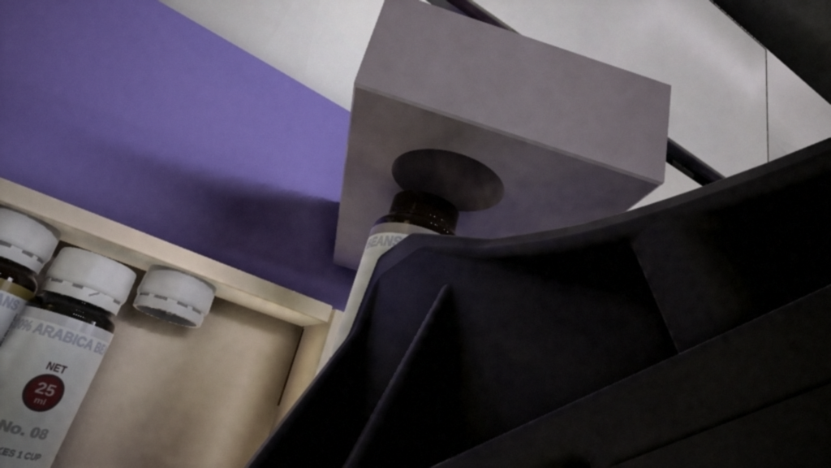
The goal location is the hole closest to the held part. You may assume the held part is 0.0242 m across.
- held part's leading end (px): (425, 208)
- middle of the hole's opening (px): (447, 182)
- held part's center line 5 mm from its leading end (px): (421, 224)
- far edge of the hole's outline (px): (439, 207)
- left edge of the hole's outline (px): (391, 168)
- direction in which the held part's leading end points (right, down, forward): [0.26, -0.88, 0.39]
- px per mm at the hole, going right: 4.0
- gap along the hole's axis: 2.9 mm
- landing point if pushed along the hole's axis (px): (428, 198)
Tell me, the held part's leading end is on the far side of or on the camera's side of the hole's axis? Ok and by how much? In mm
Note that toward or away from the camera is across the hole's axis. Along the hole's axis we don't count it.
far side, 11.0 mm
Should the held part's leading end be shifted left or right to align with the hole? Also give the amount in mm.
right, 3.6 mm
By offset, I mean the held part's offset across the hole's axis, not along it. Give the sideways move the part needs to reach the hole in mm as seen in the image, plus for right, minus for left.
+3.6 mm
